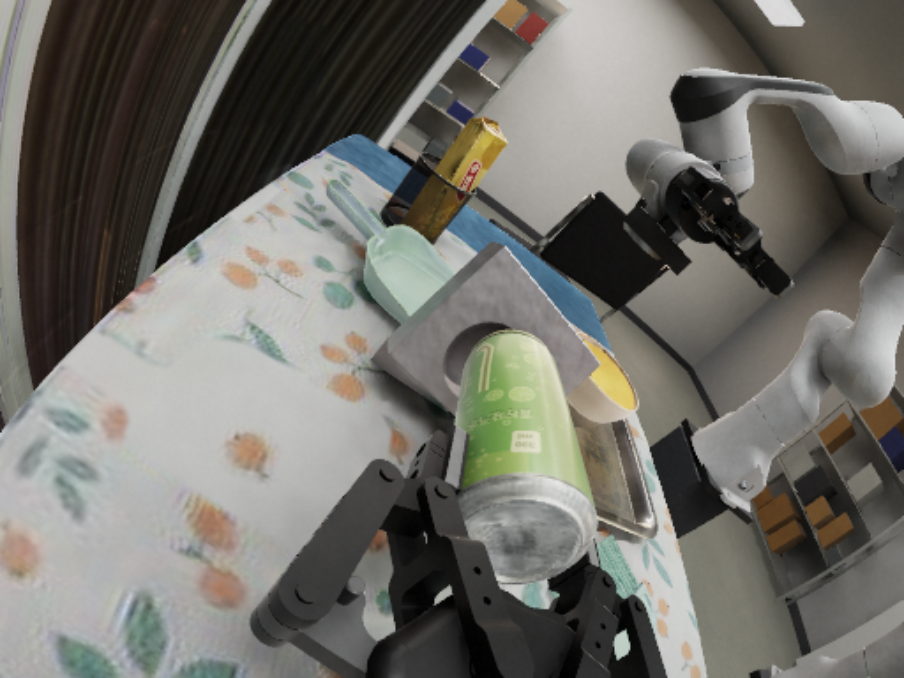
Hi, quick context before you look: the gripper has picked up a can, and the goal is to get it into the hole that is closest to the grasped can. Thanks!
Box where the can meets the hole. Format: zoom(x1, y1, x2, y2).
zoom(310, 230, 730, 650)
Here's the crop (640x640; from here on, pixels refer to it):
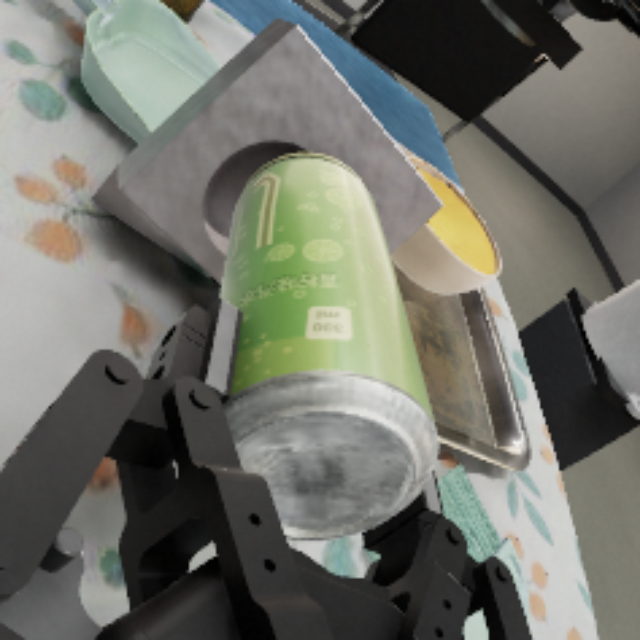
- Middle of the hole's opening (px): (269, 206)
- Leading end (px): (304, 215)
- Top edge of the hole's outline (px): (271, 141)
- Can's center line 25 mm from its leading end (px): (306, 242)
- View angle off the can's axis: 25°
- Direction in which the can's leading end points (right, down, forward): [0.10, -0.36, 0.93]
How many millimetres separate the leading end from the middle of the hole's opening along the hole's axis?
Hard to tell from this far: about 0 to 25 mm. A closer look would help.
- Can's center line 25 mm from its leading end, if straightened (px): (322, 239)
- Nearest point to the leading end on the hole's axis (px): (281, 224)
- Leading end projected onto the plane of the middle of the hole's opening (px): (291, 197)
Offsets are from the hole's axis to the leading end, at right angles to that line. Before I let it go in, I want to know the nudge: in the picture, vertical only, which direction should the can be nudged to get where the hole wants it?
Down
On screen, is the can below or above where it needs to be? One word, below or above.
above
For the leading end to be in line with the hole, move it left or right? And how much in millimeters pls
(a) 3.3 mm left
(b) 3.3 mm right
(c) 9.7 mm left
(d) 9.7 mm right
c
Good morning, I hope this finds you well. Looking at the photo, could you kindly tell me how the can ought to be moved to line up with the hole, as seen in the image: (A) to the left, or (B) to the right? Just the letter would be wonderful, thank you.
A
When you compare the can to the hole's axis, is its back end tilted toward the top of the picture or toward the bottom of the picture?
Down
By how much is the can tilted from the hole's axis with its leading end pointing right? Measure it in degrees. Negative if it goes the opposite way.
14
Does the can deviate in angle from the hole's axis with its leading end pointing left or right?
Right
